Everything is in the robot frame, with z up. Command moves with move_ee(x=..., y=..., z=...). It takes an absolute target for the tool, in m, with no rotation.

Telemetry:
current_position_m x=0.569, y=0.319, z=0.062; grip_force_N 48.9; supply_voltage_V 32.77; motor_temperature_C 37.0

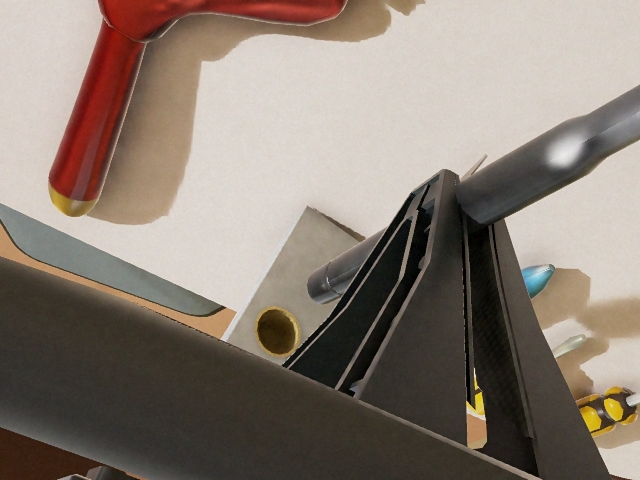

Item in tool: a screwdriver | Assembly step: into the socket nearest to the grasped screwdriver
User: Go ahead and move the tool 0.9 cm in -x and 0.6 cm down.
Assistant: move_ee(x=0.560, y=0.319, z=0.056)
